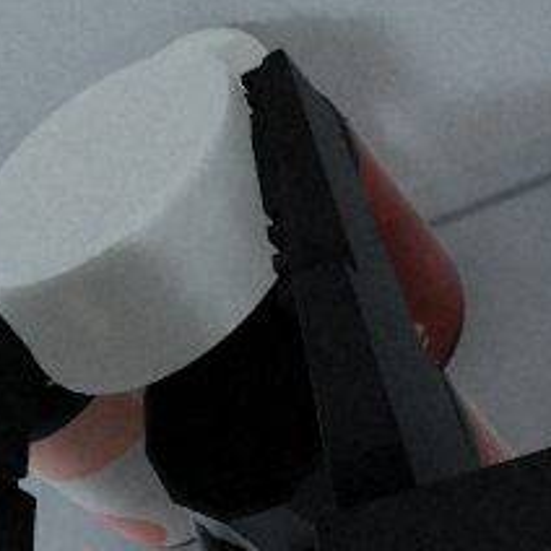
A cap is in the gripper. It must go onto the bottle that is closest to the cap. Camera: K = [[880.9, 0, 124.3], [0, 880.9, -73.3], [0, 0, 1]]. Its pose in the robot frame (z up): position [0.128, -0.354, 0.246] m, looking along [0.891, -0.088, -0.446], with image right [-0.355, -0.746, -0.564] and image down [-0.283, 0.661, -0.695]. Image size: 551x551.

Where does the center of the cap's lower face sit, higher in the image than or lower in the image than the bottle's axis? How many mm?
7.9 mm higher
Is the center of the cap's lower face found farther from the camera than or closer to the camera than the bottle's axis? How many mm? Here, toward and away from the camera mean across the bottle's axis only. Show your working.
Leading end at (164, 247), bottle at (239, 387)
Gap along the axis ≈ 42.7 mm
Pushed straight on, it lands at (300, 380)
Its miss has a component of 44.0 px closer to the camera
Scale that way ≈ 4.97 px/mm
Offset = 44.0 / 4.97 = 8.9 mm
Answer: 8.9 mm closer
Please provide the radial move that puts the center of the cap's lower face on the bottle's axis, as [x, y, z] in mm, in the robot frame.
[7.2, 9.5, 0.0]
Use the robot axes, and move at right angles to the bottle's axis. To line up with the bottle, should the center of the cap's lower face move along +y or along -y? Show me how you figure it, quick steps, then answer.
Move down in the image ≈ 7.9 mm, along [-0.19, 0.98, 0.00]
Move farther from the camera ≈ 8.9 mm, along [0.98, 0.19, 0.00]
y: 7.9 × 0.98 + 8.9 × 0.19 = 9.4 mm
Answer: +y
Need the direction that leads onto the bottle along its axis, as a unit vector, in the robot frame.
[0.00, 0.00, -1.00]
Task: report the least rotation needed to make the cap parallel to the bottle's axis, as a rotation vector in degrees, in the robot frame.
[-5, -11, 0]
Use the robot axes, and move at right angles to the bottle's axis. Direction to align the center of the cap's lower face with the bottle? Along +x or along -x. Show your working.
Move down in the image ≈ 7.9 mm, along [-0.19, 0.98, 0.00]
Move farther from the camera ≈ 8.9 mm, along [0.98, 0.19, 0.00]
x: 7.9 × -0.19 + 8.9 × 0.98 = 7.2 mm
Answer: +x
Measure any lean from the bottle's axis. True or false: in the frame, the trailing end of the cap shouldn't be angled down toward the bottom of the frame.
False
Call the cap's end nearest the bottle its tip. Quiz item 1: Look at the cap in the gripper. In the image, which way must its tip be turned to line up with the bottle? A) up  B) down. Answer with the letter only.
A
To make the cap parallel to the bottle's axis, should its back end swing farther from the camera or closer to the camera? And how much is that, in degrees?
10° closer
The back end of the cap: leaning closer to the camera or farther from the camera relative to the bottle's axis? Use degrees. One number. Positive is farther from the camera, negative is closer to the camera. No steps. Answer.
10
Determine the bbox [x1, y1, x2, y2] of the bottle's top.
[144, 278, 346, 519]
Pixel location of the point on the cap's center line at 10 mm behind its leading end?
(128, 200)
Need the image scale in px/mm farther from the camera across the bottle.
4.8
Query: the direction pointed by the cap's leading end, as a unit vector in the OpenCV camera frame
[0.56, 0.79, 0.25]
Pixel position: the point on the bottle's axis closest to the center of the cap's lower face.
(101, 261)
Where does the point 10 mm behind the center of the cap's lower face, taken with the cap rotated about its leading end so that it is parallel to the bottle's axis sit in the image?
(127, 210)
